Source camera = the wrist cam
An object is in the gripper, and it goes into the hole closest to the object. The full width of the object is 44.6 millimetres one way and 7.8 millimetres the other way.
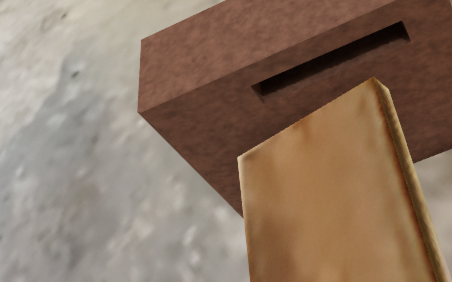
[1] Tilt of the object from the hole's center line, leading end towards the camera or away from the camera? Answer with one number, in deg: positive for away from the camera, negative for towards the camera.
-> -2
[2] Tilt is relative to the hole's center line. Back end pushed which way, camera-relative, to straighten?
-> Toward the camera.
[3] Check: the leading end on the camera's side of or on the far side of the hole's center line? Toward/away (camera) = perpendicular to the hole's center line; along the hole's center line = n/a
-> Far side
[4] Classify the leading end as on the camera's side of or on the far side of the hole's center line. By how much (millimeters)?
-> 1.5 mm to the far side
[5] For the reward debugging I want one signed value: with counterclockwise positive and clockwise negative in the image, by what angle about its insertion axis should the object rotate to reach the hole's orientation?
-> -16°
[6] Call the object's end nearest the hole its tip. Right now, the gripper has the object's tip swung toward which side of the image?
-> Right
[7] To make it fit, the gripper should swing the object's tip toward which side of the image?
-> Left
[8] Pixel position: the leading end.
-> [309, 123]
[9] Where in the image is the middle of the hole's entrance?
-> [330, 64]
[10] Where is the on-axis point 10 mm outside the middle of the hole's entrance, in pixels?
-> [337, 89]
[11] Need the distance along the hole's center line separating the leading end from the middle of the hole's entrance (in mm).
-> 17.5
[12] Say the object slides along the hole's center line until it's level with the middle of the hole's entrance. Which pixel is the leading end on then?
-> [297, 76]
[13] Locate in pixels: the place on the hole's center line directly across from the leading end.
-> [344, 110]
